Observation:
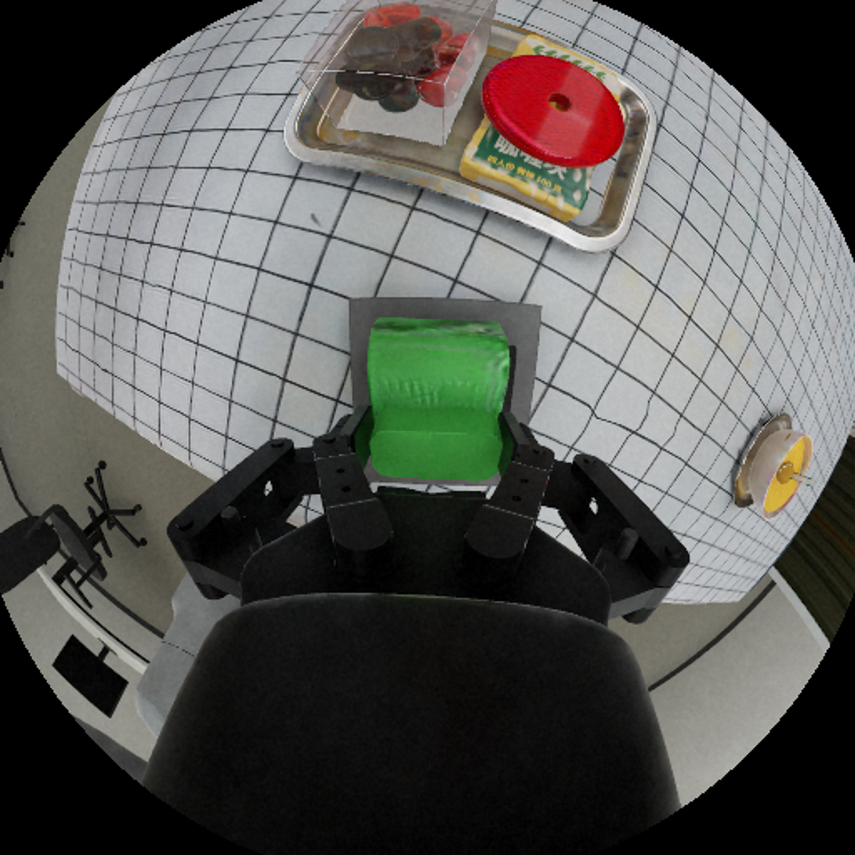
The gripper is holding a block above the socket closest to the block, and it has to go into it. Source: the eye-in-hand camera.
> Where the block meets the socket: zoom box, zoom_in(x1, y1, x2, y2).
zoom_in(290, 210, 570, 490)
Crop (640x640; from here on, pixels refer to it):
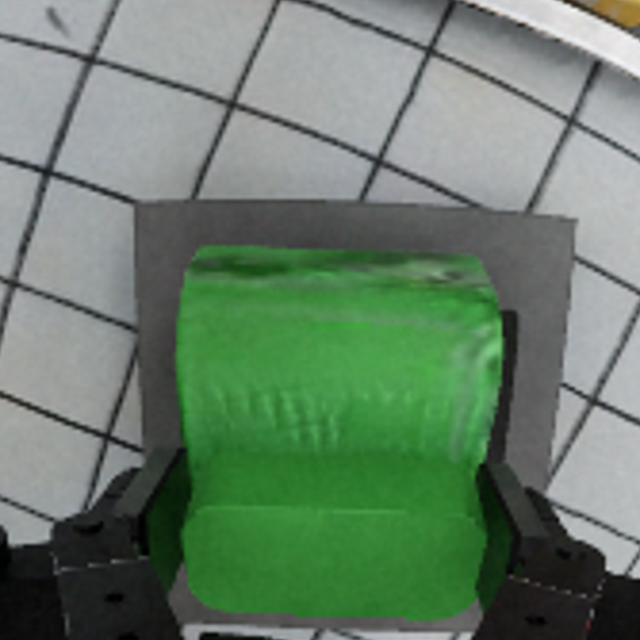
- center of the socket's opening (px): (384, 427)
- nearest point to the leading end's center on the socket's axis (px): (386, 441)
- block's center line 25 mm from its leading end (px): (331, 421)
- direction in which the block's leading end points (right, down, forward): [0.04, -0.60, 0.80]
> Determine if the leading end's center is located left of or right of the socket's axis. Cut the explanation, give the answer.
left
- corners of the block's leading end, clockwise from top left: (197, 243), (478, 253), (447, 479), (211, 470)
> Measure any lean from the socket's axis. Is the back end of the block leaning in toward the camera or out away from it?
away
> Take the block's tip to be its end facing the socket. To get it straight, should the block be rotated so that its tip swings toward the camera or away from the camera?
Away from the camera
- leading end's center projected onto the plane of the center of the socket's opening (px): (333, 358)
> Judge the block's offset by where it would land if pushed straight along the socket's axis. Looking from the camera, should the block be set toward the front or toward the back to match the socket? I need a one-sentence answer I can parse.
It should be set toward the back.
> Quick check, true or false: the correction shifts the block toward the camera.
False
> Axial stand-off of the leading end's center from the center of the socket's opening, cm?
Unclear from this far: roughly 0 to 1.8 cm. A closer look would help.
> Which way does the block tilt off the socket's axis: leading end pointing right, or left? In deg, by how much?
2 degrees right
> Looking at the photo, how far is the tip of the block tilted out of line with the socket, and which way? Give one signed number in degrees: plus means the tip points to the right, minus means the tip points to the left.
2°
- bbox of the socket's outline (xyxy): [256, 298, 521, 542]
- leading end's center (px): (333, 369)
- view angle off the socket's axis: 18 degrees
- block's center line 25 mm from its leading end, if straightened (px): (332, 396)
